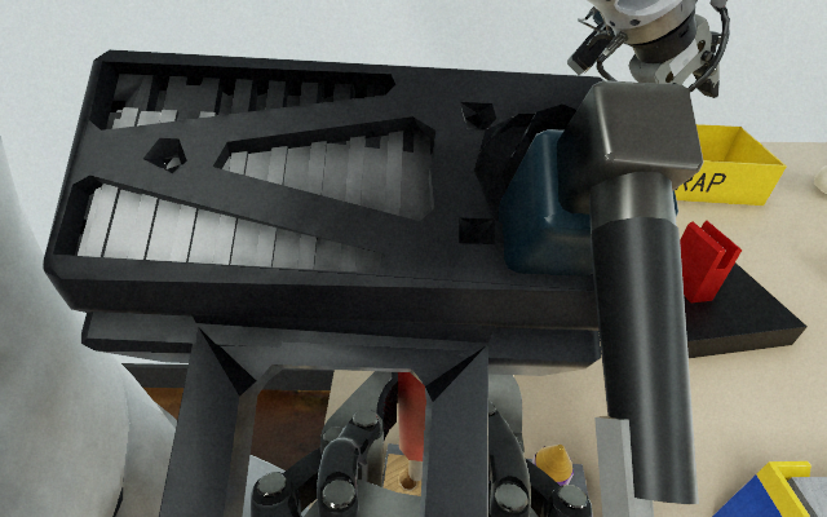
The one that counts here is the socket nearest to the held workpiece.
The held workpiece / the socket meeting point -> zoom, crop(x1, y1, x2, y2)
crop(350, 387, 480, 517)
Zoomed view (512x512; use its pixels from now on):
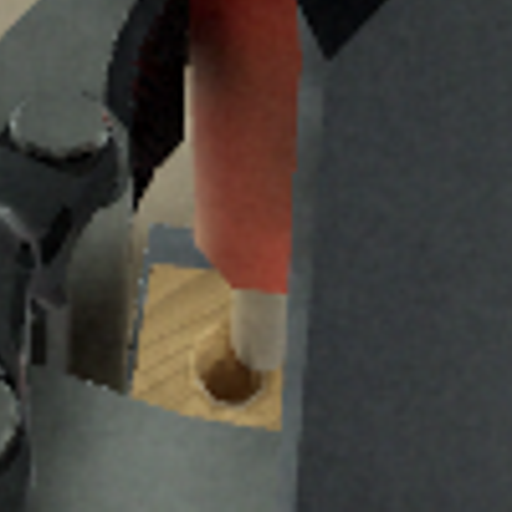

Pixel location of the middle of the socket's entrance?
(232, 364)

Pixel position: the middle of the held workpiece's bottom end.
(262, 341)

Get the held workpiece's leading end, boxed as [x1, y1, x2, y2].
[232, 311, 291, 372]

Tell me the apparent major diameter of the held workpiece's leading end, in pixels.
62

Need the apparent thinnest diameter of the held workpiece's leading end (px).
59

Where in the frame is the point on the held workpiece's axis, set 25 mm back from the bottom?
(265, 271)

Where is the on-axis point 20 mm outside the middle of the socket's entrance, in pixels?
(232, 302)

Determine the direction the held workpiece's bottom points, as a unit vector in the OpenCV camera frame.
[-0.01, 0.72, 0.70]

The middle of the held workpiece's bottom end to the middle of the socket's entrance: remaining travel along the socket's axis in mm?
25 mm

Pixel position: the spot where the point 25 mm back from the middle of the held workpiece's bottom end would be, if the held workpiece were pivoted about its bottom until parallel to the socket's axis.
(264, 254)

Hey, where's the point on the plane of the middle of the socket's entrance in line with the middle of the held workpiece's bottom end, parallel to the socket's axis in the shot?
(260, 420)

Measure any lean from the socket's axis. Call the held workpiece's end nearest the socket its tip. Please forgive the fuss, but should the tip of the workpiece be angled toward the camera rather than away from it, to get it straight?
Yes

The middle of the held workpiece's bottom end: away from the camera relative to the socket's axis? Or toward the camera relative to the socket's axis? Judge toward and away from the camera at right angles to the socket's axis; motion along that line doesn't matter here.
toward

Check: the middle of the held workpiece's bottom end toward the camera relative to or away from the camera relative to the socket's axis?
toward

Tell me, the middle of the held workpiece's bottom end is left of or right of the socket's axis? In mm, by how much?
4 mm right
